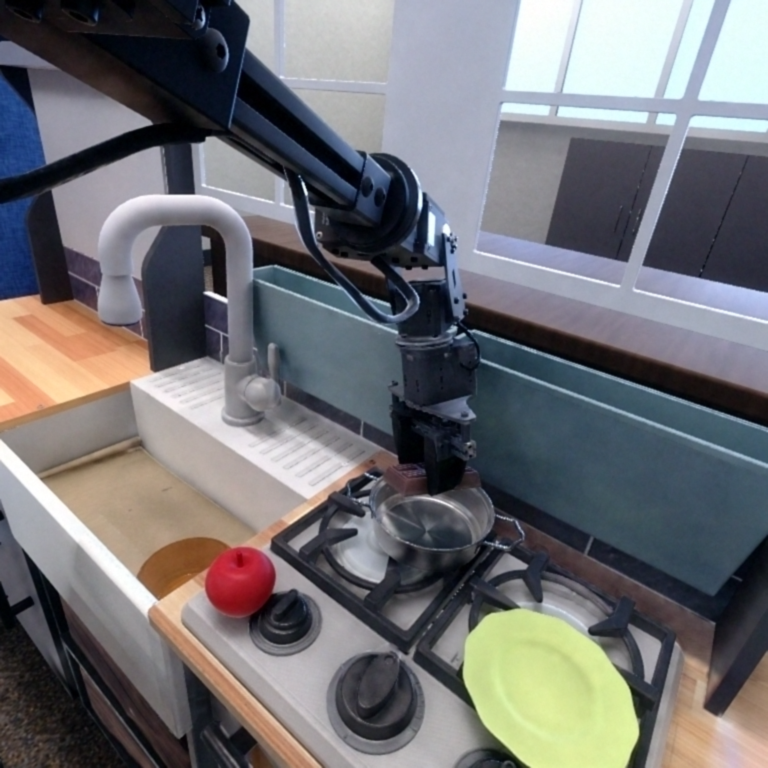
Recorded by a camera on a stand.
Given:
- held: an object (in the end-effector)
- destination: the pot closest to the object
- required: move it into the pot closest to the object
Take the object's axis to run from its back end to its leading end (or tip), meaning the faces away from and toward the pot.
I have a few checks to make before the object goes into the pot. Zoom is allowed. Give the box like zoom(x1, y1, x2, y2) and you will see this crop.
zoom(340, 420, 580, 660)
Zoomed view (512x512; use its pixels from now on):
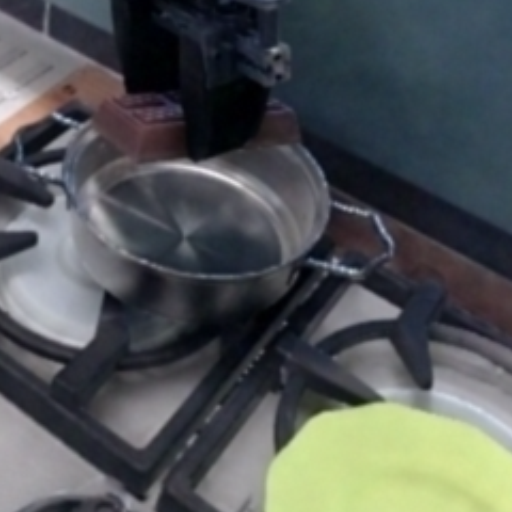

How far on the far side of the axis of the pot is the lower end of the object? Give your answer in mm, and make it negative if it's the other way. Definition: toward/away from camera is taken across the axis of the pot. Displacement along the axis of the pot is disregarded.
-10.0

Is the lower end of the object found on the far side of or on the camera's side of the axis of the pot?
Camera's side

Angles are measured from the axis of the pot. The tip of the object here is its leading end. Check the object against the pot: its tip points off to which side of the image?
Right

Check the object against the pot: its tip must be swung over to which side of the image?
Left

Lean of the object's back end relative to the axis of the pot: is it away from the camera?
Yes

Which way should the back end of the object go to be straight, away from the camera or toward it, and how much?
Toward the camera, 16 degrees.
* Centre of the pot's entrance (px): [195, 176]
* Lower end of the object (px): [196, 134]
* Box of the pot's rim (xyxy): [65, 96, 324, 276]
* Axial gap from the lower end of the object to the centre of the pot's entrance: 26.9 mm
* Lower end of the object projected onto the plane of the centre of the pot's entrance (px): [185, 193]
